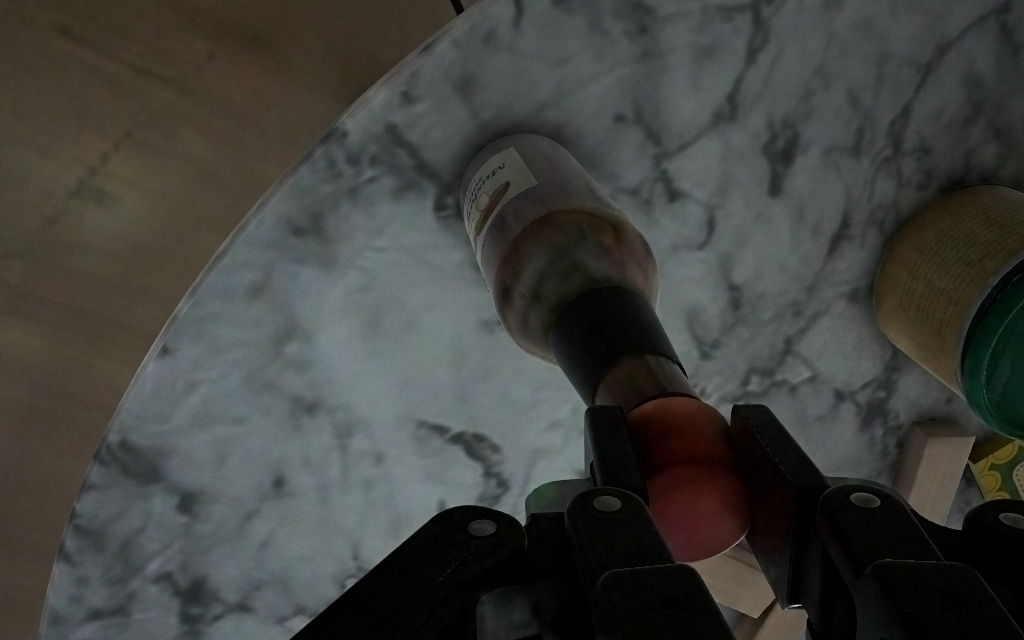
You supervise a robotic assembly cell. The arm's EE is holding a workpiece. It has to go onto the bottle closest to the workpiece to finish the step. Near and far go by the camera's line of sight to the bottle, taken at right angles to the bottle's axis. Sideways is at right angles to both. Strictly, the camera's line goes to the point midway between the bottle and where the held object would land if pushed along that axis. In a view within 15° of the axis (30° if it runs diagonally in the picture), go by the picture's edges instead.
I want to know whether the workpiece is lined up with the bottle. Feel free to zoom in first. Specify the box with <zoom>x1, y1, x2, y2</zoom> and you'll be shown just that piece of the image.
<zoom>560, 320, 770, 530</zoom>
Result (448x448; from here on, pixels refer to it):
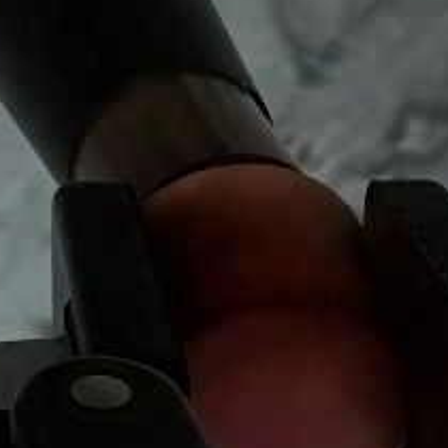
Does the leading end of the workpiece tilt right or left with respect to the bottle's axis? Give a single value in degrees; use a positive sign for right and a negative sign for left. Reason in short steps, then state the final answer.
Leading end at (235, 274)
10 mm back along its center line: (253, 342)
If it were straight, that would be at (272, 336)
The difference has a component of 19.4 px left
At about 11.26 px/mm, that's 19.4 / 11.26 = 1.7 mm
Its tail end leans asin(1.7 / 10) = 10° that way, so its leading end points right
Answer: 10
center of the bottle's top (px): (224, 249)
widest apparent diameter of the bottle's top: 221 px
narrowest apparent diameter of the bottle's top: 176 px
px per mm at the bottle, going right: 10.4
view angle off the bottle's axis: 38°
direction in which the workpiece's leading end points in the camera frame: [0.01, -0.47, 0.88]
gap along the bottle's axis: 4.3 mm
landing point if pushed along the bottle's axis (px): (220, 249)
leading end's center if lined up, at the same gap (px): (238, 274)
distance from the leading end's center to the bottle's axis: 0.4 mm
